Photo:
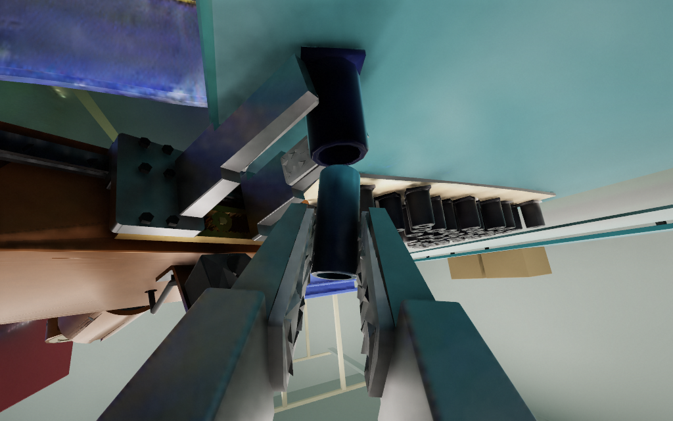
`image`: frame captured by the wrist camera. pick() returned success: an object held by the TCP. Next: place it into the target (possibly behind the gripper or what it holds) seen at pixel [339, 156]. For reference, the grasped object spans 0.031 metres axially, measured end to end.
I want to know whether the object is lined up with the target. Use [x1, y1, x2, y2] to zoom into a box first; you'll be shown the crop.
[260, 120, 440, 300]
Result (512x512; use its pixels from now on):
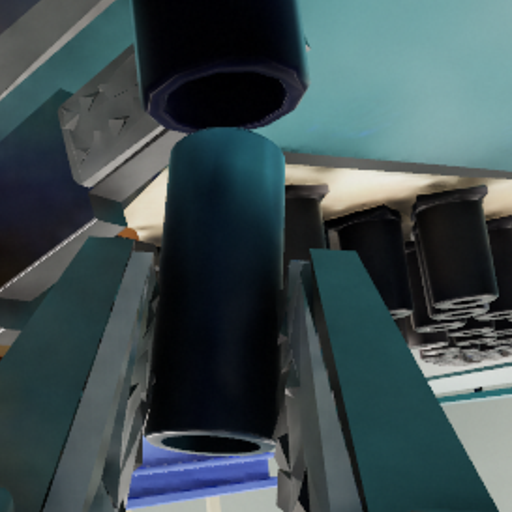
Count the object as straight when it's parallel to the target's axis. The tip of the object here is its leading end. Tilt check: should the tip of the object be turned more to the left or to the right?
left
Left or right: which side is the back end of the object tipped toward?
Left
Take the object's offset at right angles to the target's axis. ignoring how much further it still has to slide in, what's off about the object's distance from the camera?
it's too close
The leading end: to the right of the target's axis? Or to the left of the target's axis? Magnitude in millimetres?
0 mm
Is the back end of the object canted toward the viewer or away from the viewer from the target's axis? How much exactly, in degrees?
toward, 11°
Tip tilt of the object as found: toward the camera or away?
As found, the tip is tilted 11° away from the camera.
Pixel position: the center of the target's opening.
[225, 103]
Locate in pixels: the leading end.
[227, 157]
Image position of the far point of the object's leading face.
[229, 186]
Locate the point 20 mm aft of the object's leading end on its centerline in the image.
[217, 331]
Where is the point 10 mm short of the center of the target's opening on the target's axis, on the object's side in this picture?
[235, 186]
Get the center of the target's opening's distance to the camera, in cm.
8.4 cm
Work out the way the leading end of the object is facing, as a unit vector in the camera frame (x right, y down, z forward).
[0.06, -0.91, 0.41]
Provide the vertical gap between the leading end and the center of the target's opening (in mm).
7 mm
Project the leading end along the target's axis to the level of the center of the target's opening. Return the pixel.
[221, 99]
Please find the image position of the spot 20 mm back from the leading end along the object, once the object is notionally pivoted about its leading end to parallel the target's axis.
[247, 338]
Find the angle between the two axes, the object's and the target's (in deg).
14°
